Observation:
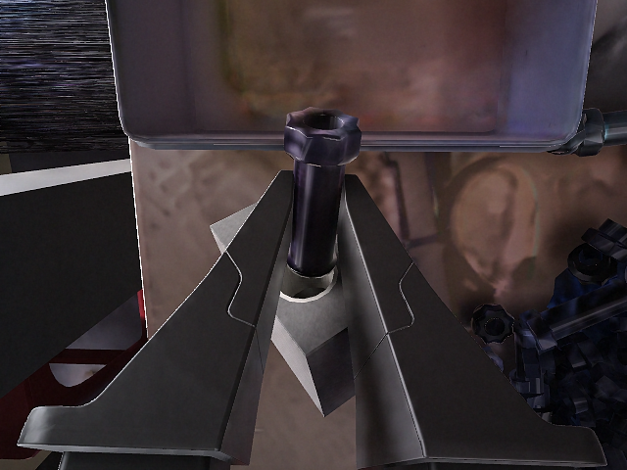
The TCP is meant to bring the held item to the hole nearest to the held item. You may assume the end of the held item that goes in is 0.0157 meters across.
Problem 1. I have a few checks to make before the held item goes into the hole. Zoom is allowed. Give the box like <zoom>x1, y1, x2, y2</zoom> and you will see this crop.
<zoom>170, 100, 420, 350</zoom>
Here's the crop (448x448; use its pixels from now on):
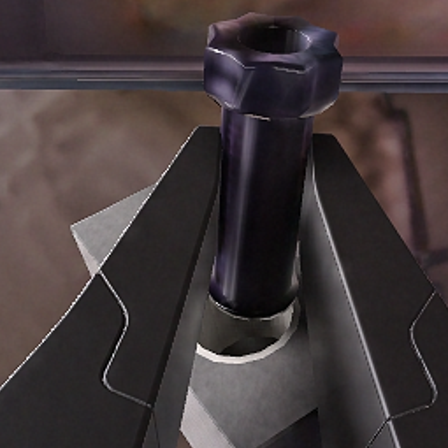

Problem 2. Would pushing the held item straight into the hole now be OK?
Not yet. Swing the held item's rear end 13.3° left and 3.5° toward the camera, pivoting on its leading end. Move the held item 2.9 mm left and 2.3 mm toward the camera. Then push it straight in.

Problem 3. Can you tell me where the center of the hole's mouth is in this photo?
[240, 314]

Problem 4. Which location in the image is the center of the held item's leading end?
[252, 290]

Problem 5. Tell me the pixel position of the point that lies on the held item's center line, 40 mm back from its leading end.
[271, 78]

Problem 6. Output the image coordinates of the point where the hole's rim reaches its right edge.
[291, 302]

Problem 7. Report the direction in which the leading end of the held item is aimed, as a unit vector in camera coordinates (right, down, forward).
[-0.07, 0.79, 0.62]
